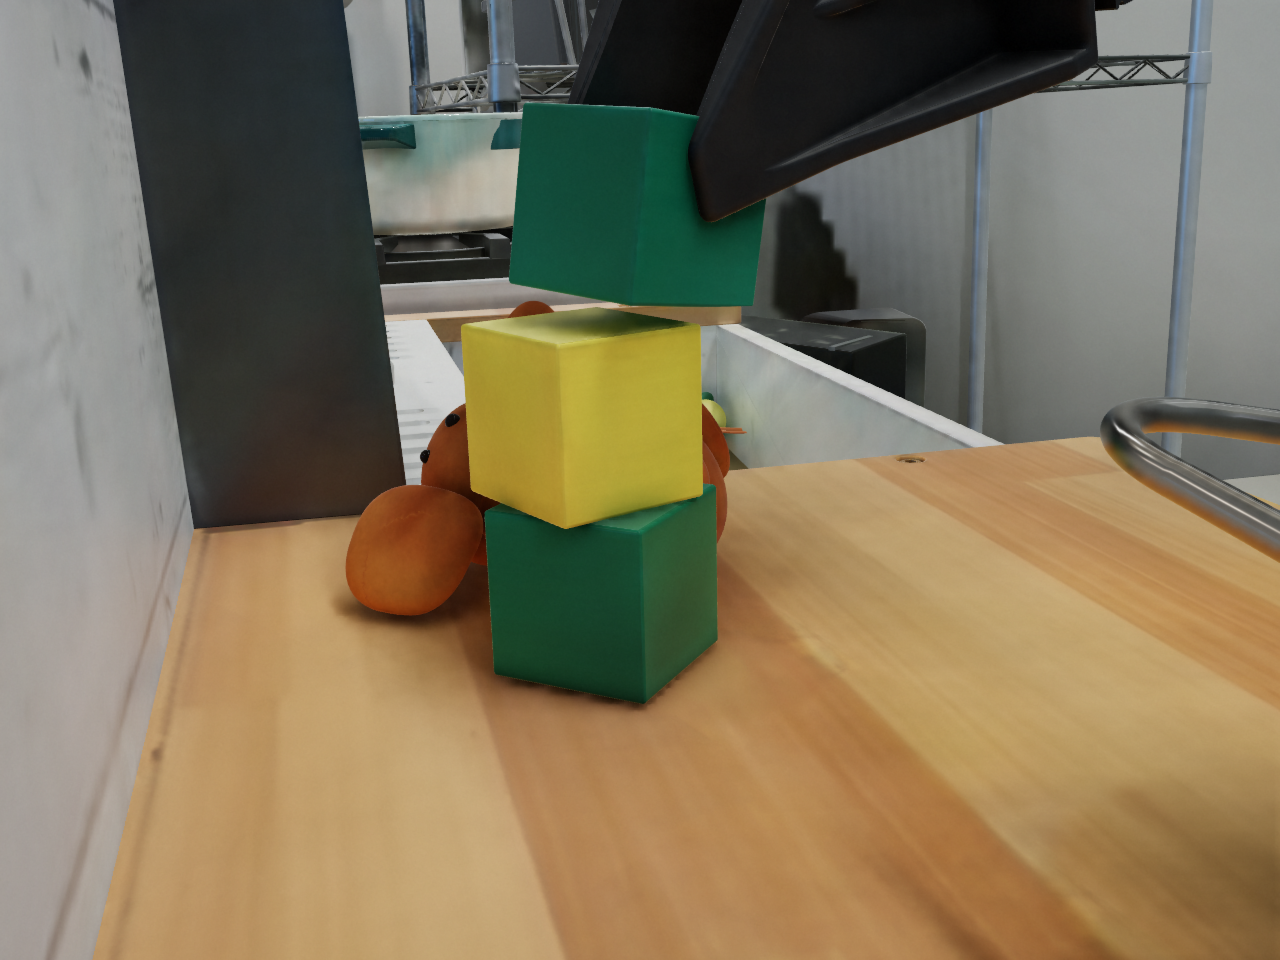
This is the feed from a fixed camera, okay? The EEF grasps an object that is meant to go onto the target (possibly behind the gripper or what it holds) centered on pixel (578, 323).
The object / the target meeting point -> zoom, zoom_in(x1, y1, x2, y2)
zoom_in(400, 0, 960, 560)
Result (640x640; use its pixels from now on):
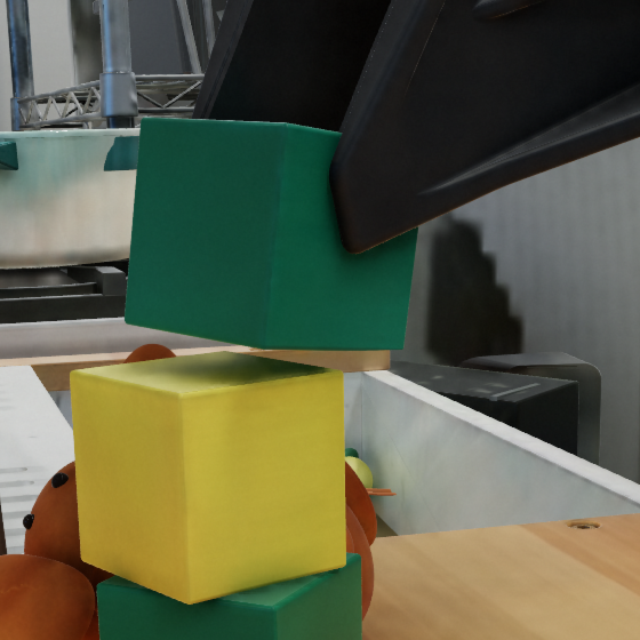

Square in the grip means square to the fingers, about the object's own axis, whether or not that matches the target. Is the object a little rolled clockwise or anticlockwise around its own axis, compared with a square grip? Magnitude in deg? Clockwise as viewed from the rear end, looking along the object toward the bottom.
anticlockwise, 3°

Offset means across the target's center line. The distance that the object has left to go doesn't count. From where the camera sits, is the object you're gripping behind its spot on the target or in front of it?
Behind

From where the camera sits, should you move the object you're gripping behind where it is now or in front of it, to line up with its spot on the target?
In front

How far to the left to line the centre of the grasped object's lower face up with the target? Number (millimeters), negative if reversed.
9

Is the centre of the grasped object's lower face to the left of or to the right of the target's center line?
right

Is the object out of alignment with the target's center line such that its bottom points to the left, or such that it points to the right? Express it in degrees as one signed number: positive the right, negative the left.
-8

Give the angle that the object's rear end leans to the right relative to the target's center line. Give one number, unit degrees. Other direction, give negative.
8

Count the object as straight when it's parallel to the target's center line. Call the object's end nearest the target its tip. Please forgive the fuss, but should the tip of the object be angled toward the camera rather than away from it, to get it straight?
No

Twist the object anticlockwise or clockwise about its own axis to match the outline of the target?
clockwise

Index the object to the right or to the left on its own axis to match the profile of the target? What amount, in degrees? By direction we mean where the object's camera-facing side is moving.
left, 9°

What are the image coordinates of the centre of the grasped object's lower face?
(264,338)

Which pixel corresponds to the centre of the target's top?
(204,369)

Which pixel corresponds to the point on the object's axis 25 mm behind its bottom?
(282,161)

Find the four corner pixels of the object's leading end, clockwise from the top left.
(121,323), (264,329), (405,353), (263,350)

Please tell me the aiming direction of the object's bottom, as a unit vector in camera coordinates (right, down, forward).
[-0.10, 0.97, 0.21]

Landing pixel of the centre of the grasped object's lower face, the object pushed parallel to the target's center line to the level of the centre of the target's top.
(264,365)

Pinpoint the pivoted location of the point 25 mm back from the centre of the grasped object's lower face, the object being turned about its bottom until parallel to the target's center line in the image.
(259,160)

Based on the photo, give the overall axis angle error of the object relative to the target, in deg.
8°
